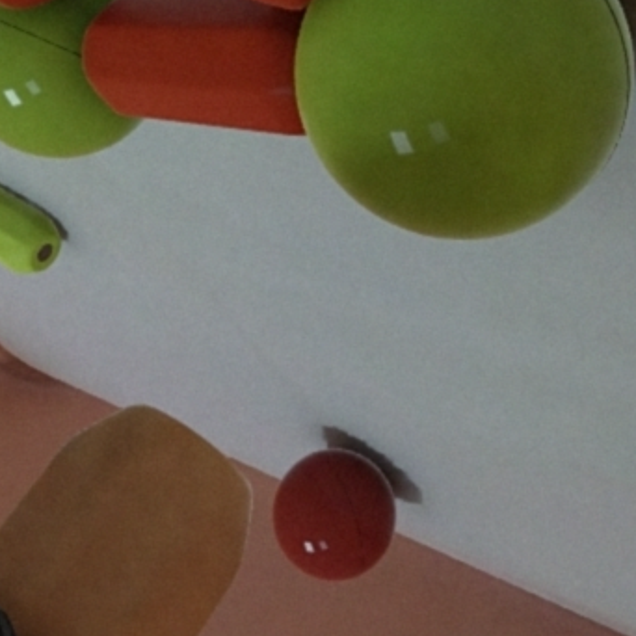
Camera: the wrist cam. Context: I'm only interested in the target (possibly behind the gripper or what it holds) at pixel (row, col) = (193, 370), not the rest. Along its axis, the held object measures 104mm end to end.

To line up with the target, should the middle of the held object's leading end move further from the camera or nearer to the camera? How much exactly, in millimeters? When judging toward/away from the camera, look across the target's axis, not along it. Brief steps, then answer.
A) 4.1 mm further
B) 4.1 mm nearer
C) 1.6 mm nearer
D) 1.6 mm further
Leading end at [356, 218], target at [370, 193]
Gap along the axis ≈ 2.3 mm
Pushed straight on, it lands at [369, 201]
Its miss has a component of 6.9 px further from the camera
Scale that way ≈ 4.23 px/mm
Offset = 6.9 / 4.23 = 1.6 mm
=> C
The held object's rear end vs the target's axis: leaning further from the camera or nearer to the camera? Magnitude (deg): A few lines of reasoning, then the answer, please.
If it were straight, the held object would be seen about 67° from end-on
It's seen about 66° from end-on
Its rear end leans 67 - 66 = 1° nearer to the camera, so its leading end points further from the camera
=> nearer, 1°
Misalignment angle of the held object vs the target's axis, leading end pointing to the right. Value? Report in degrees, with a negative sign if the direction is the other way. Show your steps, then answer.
Leading end at [356, 218]
30 mm back along its center line: [170, 482]
If it were straight, that would be at [163, 478]
The difference has a component of 8.1 px to the right
At about 11.84 px/mm, that's 8.1 / 11.84 = 0.7 mm
Its rear end leans asin(0.7 / 30) = 1° that way, so its leading end points to the left
=> -1
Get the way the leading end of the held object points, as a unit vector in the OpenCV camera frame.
[0.54, -0.69, 0.48]
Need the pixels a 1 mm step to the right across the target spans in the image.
10.4
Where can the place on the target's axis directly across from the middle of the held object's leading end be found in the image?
[357, 210]
